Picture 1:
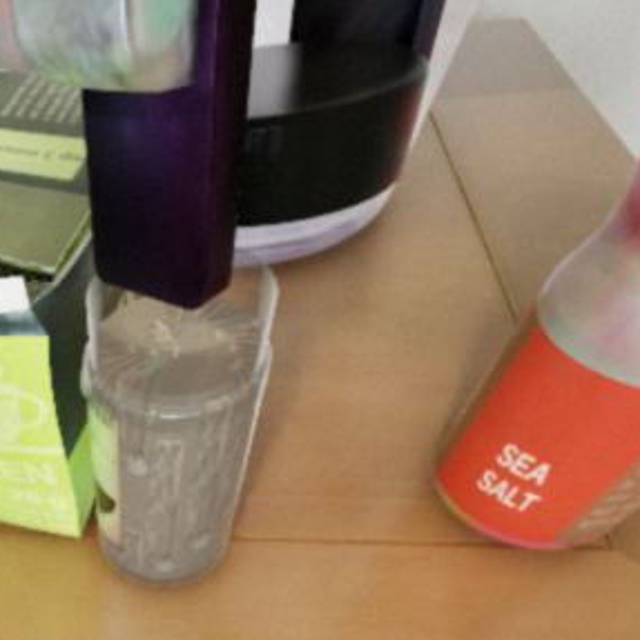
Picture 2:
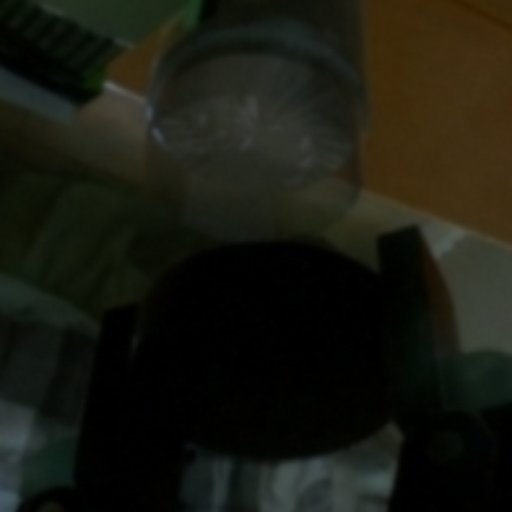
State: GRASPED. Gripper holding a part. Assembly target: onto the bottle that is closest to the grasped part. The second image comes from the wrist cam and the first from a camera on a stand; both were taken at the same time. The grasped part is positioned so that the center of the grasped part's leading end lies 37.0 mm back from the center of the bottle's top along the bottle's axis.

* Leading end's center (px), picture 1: [250, 173]
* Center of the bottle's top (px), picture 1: [176, 339]
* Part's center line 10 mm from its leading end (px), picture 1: [258, 96]
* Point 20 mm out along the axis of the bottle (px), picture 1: [182, 252]
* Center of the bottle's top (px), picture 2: [256, 129]
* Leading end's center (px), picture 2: [272, 334]
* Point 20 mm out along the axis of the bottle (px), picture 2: [247, 212]
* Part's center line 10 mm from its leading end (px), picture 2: [270, 381]
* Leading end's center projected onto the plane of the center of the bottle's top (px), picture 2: [283, 171]
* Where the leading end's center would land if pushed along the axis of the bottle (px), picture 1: [221, 361]

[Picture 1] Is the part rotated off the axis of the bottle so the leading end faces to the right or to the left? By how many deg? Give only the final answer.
Right, 3°

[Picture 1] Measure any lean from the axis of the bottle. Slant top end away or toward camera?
toward

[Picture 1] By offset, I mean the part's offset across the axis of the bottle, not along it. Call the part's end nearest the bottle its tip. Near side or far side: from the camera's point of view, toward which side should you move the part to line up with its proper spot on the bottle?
Far side

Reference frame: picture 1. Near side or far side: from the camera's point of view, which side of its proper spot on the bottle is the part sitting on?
Near side

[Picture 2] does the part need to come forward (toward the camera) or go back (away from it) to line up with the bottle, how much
forward, 11.3 mm
